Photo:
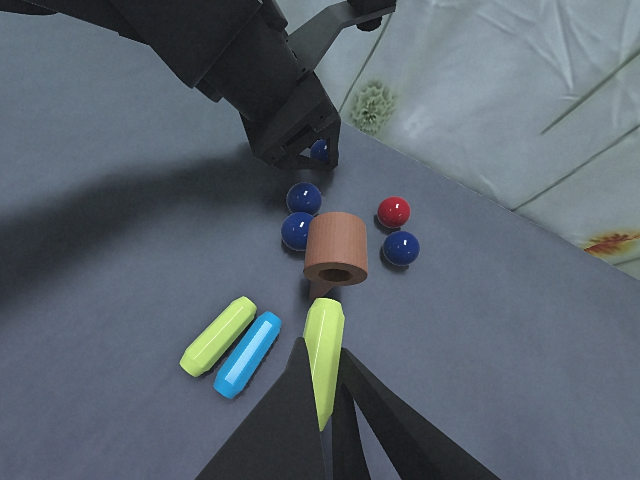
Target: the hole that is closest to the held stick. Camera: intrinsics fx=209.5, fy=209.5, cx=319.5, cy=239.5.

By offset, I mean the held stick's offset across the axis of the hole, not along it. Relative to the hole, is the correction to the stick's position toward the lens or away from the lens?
Away from the lens

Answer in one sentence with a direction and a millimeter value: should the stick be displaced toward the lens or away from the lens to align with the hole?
It should be displaced 3 mm away from the lens.

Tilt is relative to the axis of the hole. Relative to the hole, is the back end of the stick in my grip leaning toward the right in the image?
No

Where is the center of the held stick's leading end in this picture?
[328, 301]

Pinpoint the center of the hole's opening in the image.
[335, 275]

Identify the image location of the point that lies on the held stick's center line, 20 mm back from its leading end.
[321, 342]

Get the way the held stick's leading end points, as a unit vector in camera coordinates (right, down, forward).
[0.19, -0.84, 0.50]

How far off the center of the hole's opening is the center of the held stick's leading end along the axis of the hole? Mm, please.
16 mm

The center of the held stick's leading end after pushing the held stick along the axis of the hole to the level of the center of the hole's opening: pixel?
[329, 273]

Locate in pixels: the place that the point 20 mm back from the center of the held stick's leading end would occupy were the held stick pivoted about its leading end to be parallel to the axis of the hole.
[325, 343]
